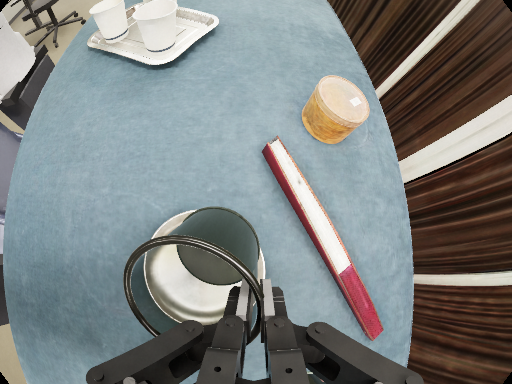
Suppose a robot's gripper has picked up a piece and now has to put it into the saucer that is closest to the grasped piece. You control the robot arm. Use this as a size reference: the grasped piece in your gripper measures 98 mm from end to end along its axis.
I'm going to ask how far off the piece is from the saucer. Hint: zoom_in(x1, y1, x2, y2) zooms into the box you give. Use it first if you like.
zoom_in(70, 74, 380, 384)
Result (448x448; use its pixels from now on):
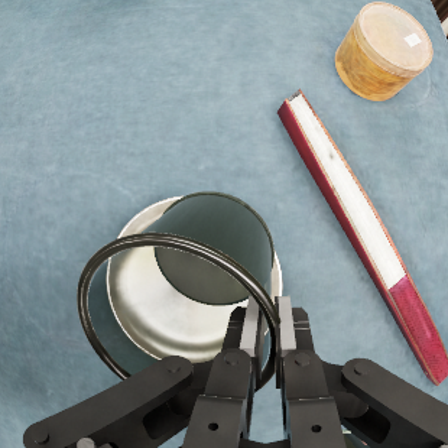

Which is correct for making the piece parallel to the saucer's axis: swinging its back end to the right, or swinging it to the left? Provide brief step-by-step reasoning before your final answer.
Leading end at [212, 251]
50 mm back along its center line: [193, 285]
If it were straight, that would be at [212, 250]
The difference has a component of 18.7 px to the left
At about 1.88 px/mm, that's 18.7 / 1.88 = 9.9 mm
Its back end leans asin(9.9 / 50) = 11° that way, so its leading end points to the right
Answer: Right

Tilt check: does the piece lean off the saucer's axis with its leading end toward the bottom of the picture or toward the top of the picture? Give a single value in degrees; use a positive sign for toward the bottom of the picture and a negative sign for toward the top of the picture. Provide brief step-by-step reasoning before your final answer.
Leading end at [212, 251]
50 mm back along its center line: [193, 285]
If it were straight, that would be at [212, 250]
The difference has a component of 35.9 px toward the bottom of the picture
At about 1.86 px/mm, that's 35.9 / 1.86 = 19.3 mm
Its back end leans asin(19.3 / 50) = 23° that way, so its leading end points toward the top of the picture
Answer: -23

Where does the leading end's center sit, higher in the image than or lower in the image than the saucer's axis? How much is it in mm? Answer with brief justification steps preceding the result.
Leading end at [212, 251], saucer at [192, 285]
Gap along the axis ≈ 28.6 mm
Pushed straight in, it lands at [212, 251]
Its miss has a component of 34.6 px toward the top of the picture
Scale that way ≈ 1.28 px/mm
Offset = 34.6 / 1.28 = 27.0 mm
Answer: 27.0 mm higher
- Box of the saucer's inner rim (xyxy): [109, 199, 278, 366]
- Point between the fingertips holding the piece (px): [269, 321]
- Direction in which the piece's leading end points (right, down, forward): [0.04, -0.13, 0.99]
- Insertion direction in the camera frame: [-0.18, 0.26, 0.95]
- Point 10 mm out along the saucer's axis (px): [191, 286]
